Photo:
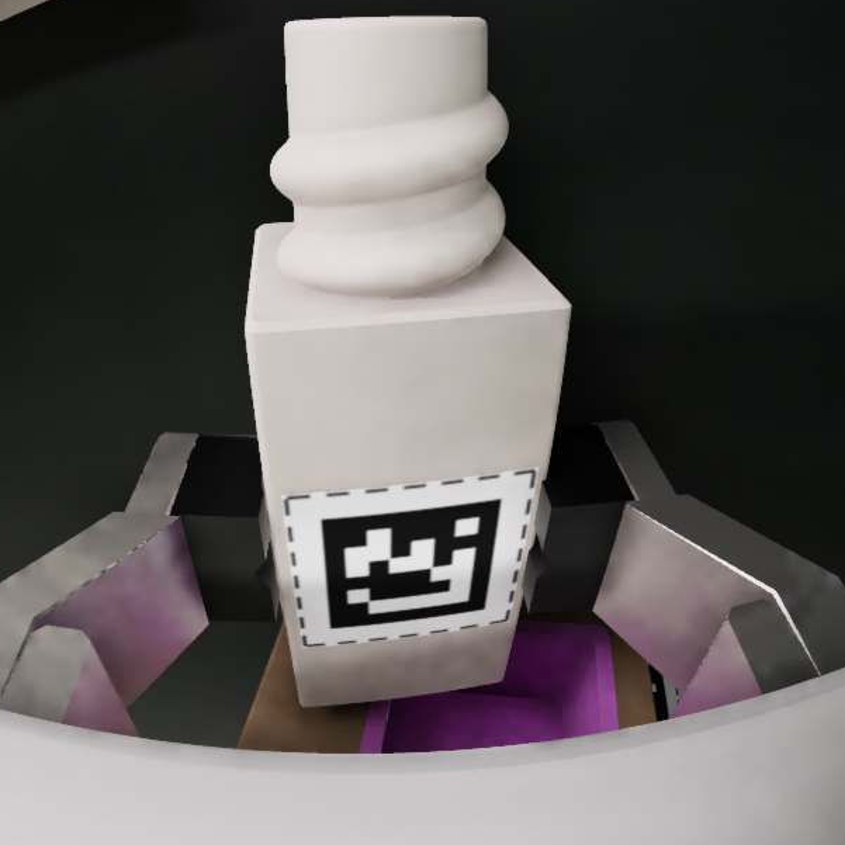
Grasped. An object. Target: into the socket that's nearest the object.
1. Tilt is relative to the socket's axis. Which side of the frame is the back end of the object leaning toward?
Left

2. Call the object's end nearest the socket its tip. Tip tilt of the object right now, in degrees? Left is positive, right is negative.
-4°

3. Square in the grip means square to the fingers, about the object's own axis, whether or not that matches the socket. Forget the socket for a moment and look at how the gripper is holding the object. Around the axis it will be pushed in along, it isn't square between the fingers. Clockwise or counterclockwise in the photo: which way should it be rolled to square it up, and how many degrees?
clockwise, 7 degrees

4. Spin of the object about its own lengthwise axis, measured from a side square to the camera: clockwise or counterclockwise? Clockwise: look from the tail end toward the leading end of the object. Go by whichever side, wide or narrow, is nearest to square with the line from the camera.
Counterclockwise

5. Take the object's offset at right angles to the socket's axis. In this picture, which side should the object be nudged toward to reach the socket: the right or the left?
It should be nudged toward the right.

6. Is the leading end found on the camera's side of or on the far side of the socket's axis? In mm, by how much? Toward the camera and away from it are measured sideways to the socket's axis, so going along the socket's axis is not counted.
Far side, 9.9 mm

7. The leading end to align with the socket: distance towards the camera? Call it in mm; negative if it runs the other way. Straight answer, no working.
+9.9

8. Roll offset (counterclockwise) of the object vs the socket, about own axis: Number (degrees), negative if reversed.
+17

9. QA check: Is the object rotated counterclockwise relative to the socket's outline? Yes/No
Yes

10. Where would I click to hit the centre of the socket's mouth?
[497, 711]

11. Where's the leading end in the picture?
[389, 623]

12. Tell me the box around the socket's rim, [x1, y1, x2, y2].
[371, 619, 604, 808]

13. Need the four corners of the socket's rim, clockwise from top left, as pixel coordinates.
[405, 619], [593, 636], [604, 808], [371, 790]

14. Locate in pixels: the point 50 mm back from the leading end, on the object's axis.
[390, 356]

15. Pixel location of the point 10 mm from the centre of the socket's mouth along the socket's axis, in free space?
[510, 677]

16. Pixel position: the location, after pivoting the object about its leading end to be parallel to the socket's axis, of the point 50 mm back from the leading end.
[420, 356]

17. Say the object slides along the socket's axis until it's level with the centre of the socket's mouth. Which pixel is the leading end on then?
[387, 638]

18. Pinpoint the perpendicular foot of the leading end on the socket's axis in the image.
[502, 697]
